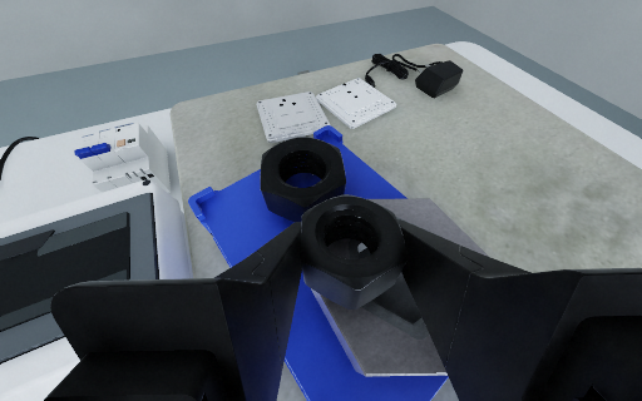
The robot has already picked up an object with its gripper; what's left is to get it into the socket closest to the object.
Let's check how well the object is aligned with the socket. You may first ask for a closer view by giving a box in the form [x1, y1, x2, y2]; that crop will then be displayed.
[180, 51, 530, 401]
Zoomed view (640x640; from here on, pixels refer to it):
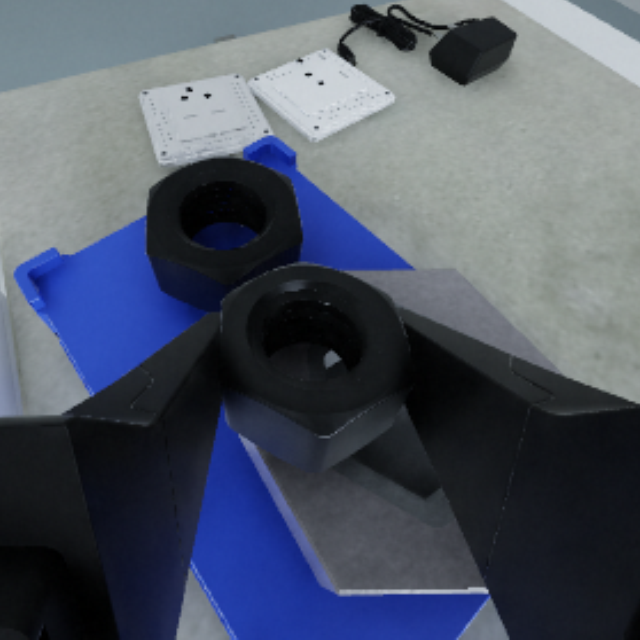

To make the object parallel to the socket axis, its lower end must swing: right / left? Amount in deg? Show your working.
Lower end at (304, 385)
20 mm back along its center line: (310, 345)
If it were straight, that would be at (313, 358)
The difference has a component of 1.8 px left
At about 4.26 px/mm, that's 1.8 / 4.26 = 0.4 mm
Its top leans asin(0.4 / 20) = 1° that way, so its lower end points right
Answer: Left, 1°

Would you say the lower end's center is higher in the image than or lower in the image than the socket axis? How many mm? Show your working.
Lower end at (304, 385), socket at (409, 398)
Gap along the axis ≈ 3.6 mm
Pushed straight in, it lands at (303, 390)
Its miss has a component of 8.2 px up in the image
Scale that way ≈ 3.61 px/mm
Offset = 8.2 / 3.61 = 2.3 mm
Answer: Higher, 2.3 mm

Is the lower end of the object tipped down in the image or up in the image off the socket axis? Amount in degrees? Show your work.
Lower end at (304, 385)
20 mm back along its center line: (310, 345)
If it were straight, that would be at (313, 358)
The difference has a component of 12.6 px up in the image
At about 4.02 px/mm, that's 12.6 / 4.02 = 3.1 mm
Its top leans asin(3.1 / 20) = 9° that way, so its lower end points down in the image
Answer: Down, 9°

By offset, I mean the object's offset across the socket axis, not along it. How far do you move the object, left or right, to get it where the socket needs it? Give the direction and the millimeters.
29.4 mm right
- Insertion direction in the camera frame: [-0.01, 0.55, 0.84]
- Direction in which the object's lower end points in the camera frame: [0.02, 0.67, 0.74]
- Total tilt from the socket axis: 9°
